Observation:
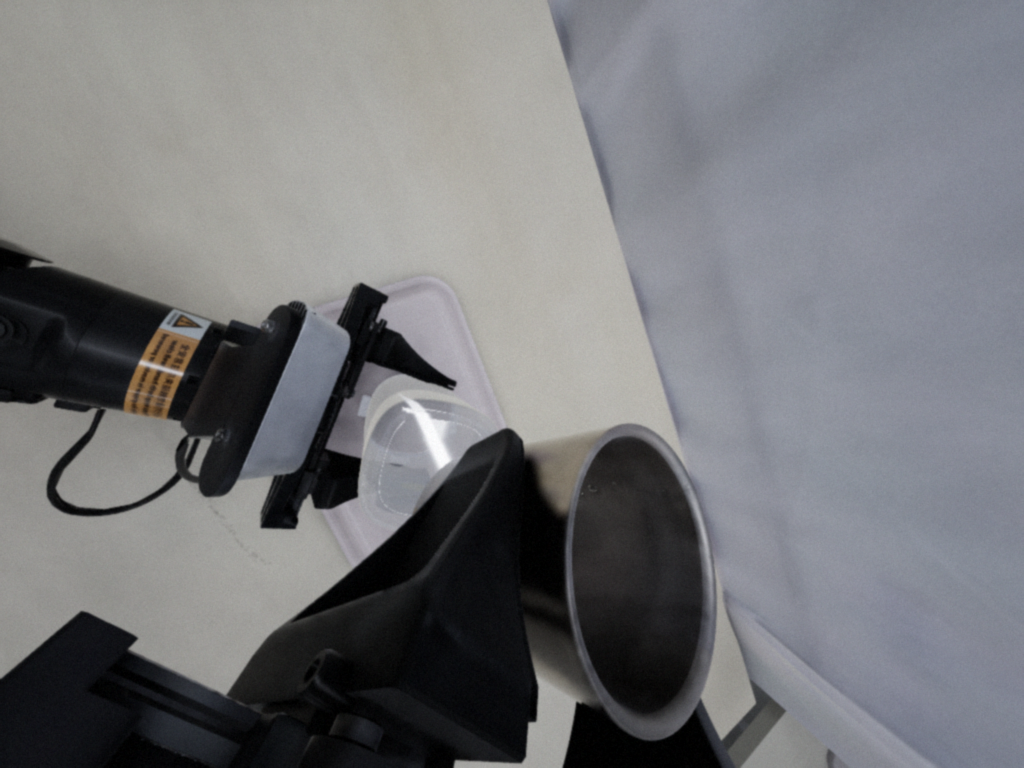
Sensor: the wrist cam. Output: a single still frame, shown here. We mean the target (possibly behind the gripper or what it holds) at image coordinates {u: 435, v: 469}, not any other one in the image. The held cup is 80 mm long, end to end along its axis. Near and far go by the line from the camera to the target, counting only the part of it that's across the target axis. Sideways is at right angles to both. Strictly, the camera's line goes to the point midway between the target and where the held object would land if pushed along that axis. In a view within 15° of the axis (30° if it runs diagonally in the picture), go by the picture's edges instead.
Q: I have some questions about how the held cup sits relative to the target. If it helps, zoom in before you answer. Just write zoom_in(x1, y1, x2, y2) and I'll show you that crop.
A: zoom_in(250, 208, 810, 768)
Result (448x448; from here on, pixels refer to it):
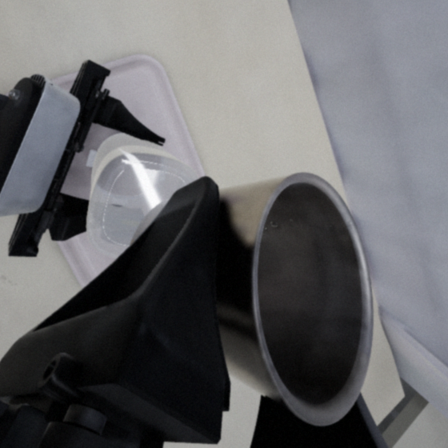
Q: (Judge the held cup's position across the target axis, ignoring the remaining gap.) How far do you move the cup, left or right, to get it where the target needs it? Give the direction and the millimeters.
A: 6.8 mm left
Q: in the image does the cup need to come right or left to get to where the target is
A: left
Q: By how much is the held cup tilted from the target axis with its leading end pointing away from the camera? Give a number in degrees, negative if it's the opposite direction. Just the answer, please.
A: 9
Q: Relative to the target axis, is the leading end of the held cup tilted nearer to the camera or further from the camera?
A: Further
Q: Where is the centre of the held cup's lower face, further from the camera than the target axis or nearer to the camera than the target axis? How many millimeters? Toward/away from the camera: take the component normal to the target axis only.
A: Further, 29.1 mm
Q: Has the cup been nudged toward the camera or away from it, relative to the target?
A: Away from it
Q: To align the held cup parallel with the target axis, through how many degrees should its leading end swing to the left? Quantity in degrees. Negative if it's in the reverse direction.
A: -26
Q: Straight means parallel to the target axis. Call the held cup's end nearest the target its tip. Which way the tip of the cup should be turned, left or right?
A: It should be turned to the right.
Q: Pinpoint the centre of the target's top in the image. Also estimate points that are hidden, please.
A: (148, 209)
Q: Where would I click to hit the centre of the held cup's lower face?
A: (186, 259)
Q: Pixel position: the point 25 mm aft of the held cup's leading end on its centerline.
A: (216, 263)
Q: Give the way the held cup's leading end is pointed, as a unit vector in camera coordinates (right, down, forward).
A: [-0.63, 0.26, 0.73]
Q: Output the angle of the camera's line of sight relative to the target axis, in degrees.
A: 20°
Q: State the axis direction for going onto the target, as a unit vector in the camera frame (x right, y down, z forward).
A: [-0.35, -0.06, 0.93]
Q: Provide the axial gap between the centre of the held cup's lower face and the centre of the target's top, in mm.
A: 20.0 mm
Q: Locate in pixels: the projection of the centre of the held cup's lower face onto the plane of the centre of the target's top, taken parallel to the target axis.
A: (178, 243)
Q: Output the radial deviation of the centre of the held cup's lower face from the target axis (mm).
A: 29.9 mm
